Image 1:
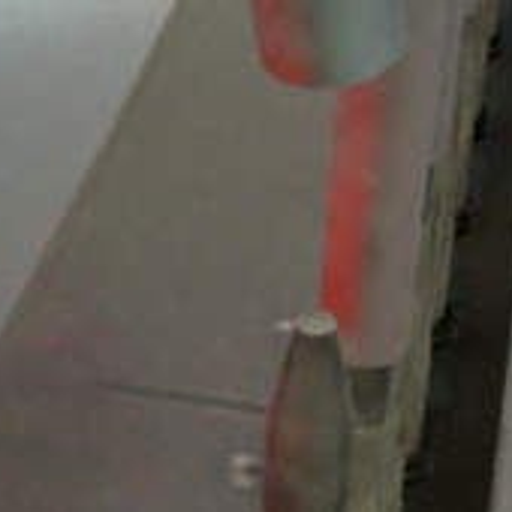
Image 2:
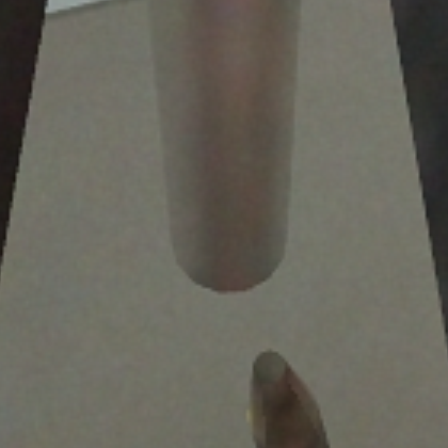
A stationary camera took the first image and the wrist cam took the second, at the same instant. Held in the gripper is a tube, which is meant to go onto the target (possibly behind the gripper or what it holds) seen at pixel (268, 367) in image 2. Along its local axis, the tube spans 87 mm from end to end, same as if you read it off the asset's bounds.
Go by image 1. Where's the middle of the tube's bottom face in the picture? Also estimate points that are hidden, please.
x=332, y=45

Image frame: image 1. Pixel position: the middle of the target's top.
x=315, y=322

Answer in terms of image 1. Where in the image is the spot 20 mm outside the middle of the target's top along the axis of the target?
x=327, y=132

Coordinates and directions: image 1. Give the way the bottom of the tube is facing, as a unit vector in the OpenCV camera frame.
[0.07, 0.63, 0.77]

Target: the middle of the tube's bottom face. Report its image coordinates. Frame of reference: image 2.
x=229, y=234

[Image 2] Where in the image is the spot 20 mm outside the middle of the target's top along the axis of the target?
x=241, y=275

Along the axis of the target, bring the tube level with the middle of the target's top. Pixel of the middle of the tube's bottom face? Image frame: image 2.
x=268, y=367

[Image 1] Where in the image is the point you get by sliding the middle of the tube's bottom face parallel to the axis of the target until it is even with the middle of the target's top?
x=315, y=322

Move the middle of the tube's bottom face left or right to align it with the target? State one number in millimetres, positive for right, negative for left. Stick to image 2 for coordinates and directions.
0

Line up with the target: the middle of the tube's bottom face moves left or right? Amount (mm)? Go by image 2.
0 mm

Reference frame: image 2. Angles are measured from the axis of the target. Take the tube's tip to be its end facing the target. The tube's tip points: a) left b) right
a

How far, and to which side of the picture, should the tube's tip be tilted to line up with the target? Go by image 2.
6° to the right

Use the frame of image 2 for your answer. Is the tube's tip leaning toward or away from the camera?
It's leaning away from the camera.

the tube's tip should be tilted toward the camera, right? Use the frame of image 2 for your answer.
yes

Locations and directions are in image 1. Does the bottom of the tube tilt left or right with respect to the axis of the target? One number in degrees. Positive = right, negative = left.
11

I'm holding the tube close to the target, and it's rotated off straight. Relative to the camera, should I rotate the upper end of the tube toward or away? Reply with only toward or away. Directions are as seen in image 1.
away
